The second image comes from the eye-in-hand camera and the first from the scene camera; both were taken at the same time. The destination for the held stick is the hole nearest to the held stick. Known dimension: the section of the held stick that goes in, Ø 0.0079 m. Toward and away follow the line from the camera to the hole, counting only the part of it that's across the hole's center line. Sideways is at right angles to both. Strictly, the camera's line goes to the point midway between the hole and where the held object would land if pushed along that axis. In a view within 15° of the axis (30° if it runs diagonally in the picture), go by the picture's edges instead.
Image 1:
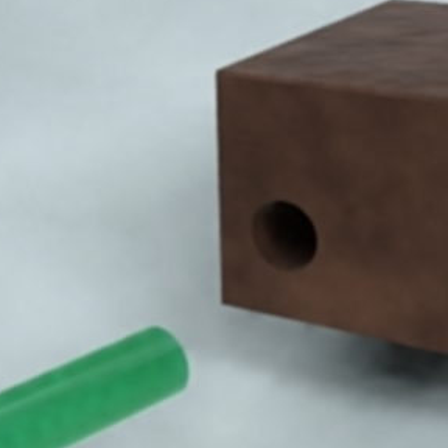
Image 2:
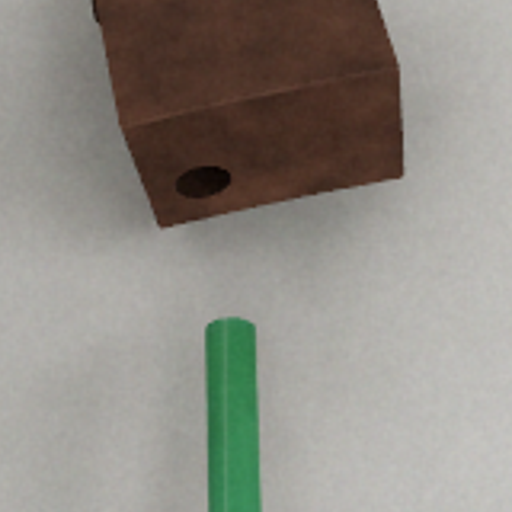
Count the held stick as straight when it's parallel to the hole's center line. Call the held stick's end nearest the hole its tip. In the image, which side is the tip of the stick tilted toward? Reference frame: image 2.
Right
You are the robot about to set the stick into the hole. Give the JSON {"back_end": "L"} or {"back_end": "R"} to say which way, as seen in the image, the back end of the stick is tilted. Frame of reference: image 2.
{"back_end": "L"}
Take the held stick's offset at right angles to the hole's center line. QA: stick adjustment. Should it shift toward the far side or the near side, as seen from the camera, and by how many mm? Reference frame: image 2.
Near side, 6.5 mm
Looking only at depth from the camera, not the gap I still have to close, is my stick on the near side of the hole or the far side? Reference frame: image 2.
It's on the far side.
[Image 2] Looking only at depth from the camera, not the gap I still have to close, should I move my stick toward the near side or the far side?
Toward the near side.
